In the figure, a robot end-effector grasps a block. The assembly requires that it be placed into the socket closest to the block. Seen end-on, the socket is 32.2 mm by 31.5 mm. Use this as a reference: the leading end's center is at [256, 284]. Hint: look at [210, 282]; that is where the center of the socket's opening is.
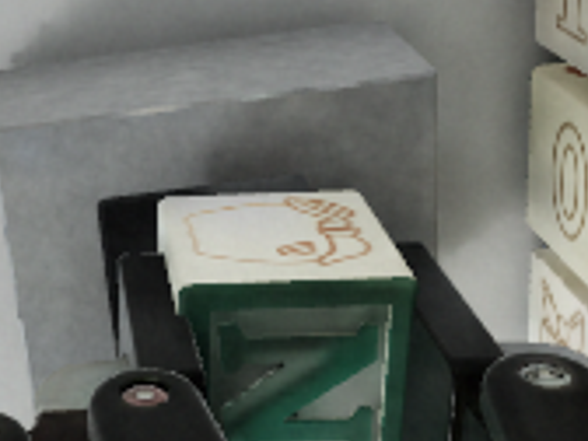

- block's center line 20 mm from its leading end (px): [280, 350]
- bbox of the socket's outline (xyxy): [95, 171, 317, 385]
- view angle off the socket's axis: 27°
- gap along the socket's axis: 5.3 mm
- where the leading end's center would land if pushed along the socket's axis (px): [250, 269]
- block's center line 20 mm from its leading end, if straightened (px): [281, 350]

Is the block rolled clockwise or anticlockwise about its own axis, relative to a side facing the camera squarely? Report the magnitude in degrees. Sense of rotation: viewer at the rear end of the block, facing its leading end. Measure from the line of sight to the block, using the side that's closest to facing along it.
clockwise, 20°

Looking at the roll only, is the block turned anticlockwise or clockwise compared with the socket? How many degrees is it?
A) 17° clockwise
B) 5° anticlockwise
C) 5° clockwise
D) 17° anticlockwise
C

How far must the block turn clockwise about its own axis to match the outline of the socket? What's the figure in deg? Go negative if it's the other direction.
-5

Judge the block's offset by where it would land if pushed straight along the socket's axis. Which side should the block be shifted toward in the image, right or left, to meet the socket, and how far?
Left, 6.5 mm
